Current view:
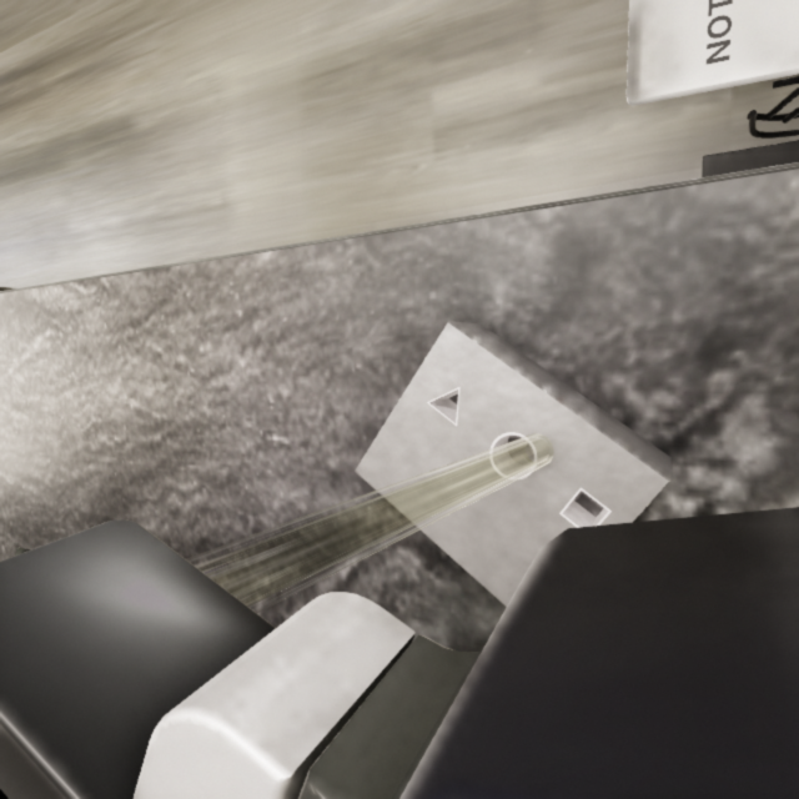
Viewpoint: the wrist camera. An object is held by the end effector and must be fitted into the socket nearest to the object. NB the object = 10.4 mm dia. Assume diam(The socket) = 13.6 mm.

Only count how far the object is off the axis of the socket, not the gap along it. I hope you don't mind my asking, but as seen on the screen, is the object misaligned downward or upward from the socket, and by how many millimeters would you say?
Upward, 3 mm
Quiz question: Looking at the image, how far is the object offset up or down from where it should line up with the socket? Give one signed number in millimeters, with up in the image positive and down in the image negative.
+3 mm
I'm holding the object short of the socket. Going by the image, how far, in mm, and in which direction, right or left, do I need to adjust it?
8 mm, left
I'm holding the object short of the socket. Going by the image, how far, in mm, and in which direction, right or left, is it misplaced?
8 mm, right
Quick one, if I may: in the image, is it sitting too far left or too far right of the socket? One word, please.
right
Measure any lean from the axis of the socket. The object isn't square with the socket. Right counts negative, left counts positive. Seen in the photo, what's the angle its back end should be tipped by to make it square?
-8°
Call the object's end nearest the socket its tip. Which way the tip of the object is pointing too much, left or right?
It points too much to the right.
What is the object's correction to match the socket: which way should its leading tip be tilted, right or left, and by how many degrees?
Left, 8 degrees
